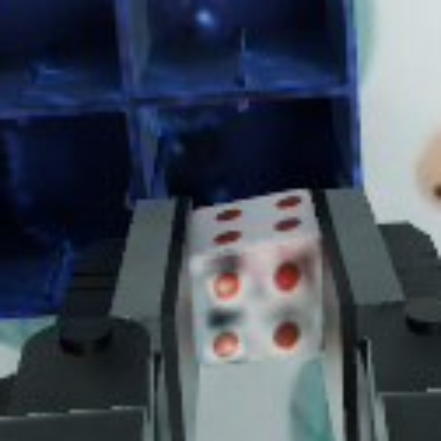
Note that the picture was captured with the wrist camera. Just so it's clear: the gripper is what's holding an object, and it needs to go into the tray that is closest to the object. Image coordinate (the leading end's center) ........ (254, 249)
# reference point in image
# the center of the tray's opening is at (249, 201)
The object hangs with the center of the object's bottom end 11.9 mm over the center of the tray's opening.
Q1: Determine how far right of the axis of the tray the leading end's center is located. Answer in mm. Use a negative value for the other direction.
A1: 0

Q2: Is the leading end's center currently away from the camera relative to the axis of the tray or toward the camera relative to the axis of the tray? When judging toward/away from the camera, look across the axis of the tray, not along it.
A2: away

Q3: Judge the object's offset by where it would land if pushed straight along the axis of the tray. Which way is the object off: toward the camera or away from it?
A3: Away from the camera, 2 mm.

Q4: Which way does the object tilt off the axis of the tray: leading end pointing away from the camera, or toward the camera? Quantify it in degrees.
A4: 1° toward
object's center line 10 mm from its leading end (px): (256, 281)
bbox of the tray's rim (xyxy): [136, 94, 357, 303]
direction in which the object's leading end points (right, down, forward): [-0.02, -0.32, 0.95]
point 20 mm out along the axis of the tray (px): (252, 258)
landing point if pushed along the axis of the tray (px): (252, 216)
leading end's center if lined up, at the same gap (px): (251, 233)
